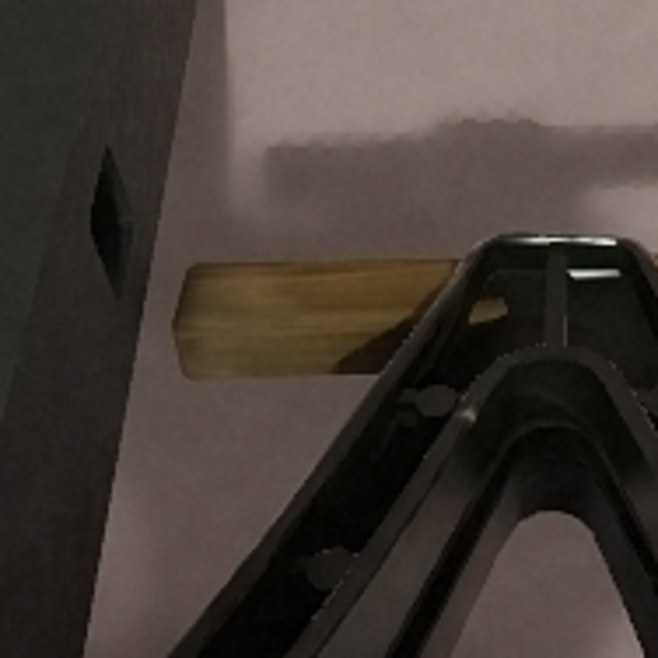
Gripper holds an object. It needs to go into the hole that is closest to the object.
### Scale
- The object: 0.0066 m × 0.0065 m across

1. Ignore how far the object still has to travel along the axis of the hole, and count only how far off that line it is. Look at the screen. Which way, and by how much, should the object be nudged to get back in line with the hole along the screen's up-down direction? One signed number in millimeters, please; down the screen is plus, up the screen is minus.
-7.8 mm

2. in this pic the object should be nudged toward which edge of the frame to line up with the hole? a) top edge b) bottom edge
a

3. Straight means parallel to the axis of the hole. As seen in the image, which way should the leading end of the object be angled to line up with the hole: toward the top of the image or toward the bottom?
bottom

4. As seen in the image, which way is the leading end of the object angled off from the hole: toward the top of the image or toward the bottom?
top

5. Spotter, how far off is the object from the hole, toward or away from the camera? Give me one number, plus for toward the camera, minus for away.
-8.9 mm
